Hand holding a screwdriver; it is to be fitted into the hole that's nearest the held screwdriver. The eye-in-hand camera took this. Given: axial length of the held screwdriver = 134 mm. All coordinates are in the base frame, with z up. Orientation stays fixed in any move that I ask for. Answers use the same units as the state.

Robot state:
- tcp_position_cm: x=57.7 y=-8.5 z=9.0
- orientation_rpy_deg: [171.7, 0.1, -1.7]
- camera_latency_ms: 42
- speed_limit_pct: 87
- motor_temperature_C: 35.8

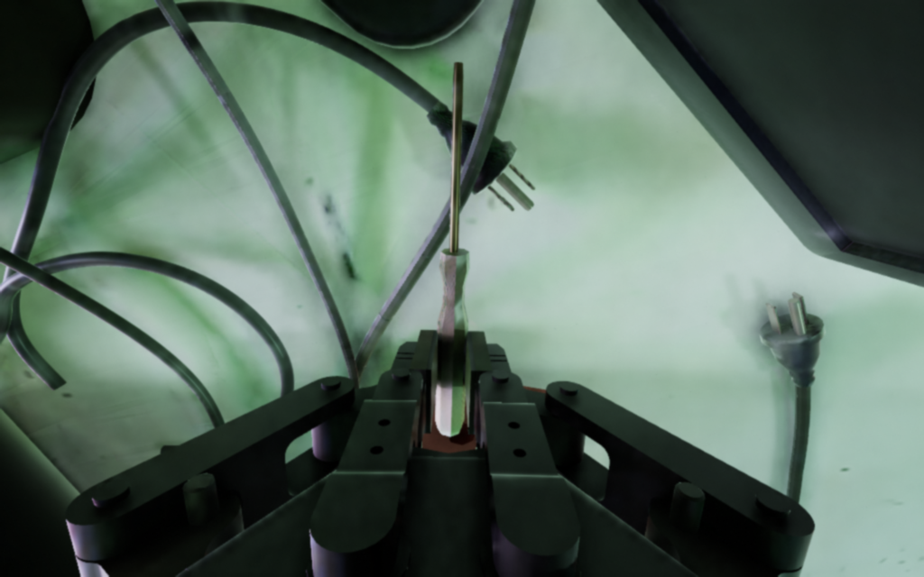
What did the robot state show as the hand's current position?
x=57.7 y=-8.5 z=9.0

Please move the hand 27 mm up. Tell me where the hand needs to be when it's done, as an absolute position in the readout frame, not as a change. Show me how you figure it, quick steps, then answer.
Now at x=57.7 y=-8.5 z=9.0
Move by x=0.0 y=0.0 z=2.7
x: 57.7 + 0.0 = 57.7
y: -8.5 + 0.0 = -8.5
z: 9.0 + 2.7 = 11.7
So: x=57.7 y=-8.5 z=11.7

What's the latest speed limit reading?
87%
